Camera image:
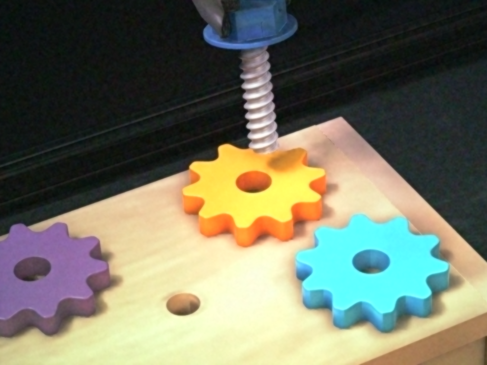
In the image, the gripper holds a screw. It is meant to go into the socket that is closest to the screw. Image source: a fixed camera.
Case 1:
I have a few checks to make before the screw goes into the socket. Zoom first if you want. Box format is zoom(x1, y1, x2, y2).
zoom(200, 60, 410, 270)
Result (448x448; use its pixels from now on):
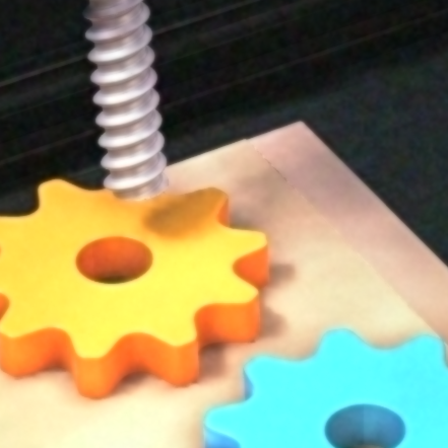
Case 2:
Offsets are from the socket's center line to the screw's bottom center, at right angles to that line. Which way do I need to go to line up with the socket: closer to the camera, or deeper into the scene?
Closer to the camera.
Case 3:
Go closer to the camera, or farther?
Closer.
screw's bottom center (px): (138, 188)
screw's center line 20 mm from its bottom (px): (126, 83)
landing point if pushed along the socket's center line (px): (141, 231)
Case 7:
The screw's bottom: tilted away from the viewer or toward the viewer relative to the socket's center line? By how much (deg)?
toward, 12 degrees
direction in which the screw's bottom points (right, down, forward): [0.11, 0.89, 0.43]
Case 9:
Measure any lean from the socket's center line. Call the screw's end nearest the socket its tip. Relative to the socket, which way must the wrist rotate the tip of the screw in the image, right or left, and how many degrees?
Left, 3 degrees
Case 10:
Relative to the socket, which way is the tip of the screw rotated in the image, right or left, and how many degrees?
Right, 3 degrees
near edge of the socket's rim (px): (115, 283)
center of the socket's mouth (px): (114, 259)
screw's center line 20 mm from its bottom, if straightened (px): (133, 94)
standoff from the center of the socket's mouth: 10 mm
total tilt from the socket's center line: 13 degrees
